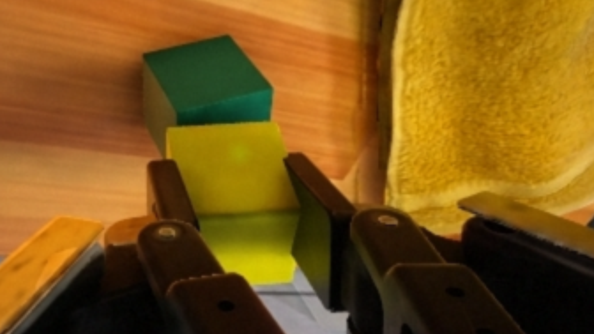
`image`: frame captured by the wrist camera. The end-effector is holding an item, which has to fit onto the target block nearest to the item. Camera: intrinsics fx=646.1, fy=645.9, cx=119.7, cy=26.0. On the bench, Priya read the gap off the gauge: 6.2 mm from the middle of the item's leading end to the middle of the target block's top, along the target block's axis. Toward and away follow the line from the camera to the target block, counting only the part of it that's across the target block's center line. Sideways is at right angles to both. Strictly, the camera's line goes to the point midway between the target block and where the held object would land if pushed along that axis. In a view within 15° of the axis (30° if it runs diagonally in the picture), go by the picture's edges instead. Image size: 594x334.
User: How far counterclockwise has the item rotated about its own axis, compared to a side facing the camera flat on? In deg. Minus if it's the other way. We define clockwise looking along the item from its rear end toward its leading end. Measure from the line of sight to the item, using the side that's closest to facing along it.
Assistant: -12
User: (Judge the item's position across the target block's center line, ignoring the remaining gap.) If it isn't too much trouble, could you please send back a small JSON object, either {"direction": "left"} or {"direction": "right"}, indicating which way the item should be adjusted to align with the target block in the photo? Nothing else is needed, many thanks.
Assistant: {"direction": "right"}
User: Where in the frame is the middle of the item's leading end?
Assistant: [218, 161]
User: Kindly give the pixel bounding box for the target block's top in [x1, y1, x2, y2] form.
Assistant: [176, 87, 275, 188]
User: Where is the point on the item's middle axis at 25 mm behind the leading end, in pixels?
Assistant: [236, 237]
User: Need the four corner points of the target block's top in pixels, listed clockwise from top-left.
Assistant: [176, 112], [275, 87], [267, 163], [176, 188]
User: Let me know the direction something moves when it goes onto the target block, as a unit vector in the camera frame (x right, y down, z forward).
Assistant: [-0.30, -0.52, 0.80]
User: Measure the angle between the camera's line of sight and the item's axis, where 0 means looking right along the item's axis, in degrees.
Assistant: 49°
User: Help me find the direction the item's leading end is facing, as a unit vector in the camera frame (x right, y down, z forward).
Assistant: [-0.05, -0.58, 0.81]
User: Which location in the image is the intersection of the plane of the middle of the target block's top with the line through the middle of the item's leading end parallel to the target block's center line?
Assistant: [209, 146]
